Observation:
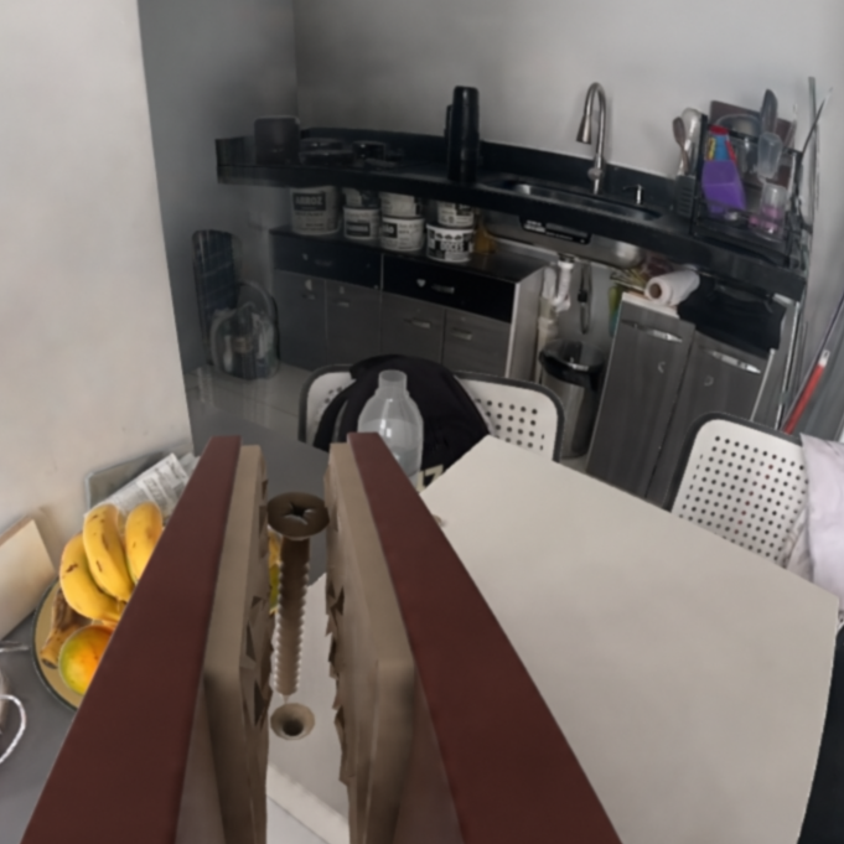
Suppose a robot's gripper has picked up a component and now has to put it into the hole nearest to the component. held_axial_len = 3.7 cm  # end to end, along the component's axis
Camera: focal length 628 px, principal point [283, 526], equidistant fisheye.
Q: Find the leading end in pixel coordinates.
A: [285, 703]

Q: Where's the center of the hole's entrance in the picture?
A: [292, 721]

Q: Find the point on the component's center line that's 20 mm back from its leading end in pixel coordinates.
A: [291, 614]

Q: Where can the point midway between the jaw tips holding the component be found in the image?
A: [296, 532]

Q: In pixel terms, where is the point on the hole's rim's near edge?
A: [293, 737]

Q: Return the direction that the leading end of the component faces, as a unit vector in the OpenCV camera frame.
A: [-0.04, 0.77, 0.64]

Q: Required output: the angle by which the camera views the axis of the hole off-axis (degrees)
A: 33

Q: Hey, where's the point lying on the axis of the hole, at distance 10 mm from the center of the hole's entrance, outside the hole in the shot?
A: [290, 687]

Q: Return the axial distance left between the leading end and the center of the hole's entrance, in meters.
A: 0.0130

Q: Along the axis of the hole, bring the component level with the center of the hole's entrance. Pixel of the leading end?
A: [289, 747]

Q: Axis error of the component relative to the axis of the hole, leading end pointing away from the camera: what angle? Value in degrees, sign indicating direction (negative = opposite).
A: 1

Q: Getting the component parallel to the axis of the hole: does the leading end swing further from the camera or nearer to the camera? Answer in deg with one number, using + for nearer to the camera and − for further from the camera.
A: 1

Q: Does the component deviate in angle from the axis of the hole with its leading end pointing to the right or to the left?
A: Left

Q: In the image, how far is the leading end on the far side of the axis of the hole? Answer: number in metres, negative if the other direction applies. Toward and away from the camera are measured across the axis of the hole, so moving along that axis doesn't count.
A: -0.0051

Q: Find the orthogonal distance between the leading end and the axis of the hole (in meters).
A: 0.0052
